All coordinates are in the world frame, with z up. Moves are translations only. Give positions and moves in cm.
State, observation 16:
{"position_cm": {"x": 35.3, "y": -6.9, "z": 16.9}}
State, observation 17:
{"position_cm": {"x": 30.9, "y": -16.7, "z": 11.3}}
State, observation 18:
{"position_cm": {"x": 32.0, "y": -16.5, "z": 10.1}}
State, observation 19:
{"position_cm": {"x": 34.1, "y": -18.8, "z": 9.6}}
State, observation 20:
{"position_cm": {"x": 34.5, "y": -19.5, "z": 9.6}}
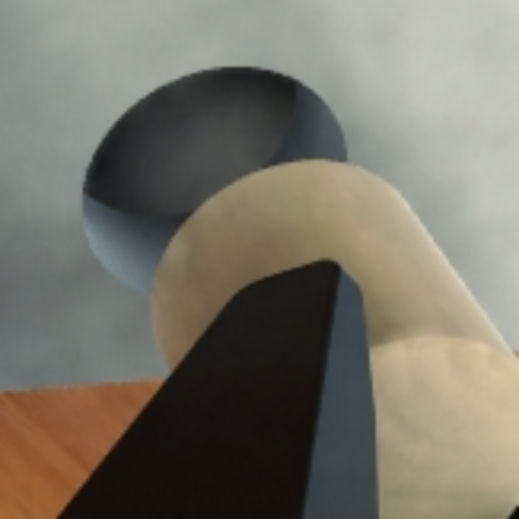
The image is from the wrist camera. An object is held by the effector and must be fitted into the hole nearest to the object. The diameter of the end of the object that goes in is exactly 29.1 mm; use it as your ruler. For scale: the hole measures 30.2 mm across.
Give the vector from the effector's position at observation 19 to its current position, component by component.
{"x": 0.4, "y": -0.7, "z": 0.0}
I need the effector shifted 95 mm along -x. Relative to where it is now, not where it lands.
{"x": -9.5, "y": 0.0, "z": 0.0}
